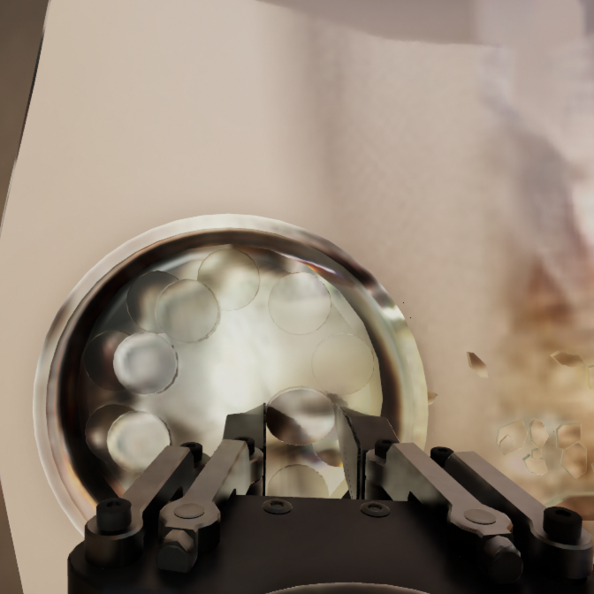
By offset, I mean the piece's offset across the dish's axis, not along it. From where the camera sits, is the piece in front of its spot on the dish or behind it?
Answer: in front
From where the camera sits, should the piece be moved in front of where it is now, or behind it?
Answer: behind
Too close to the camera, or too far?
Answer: Too close.
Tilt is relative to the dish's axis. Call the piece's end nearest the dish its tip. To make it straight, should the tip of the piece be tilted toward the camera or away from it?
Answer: The tip should be tilted 20.6° away from the camera.
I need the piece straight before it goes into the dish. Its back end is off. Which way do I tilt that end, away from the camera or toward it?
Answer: Toward the camera.
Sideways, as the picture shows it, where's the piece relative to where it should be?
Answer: Too far right
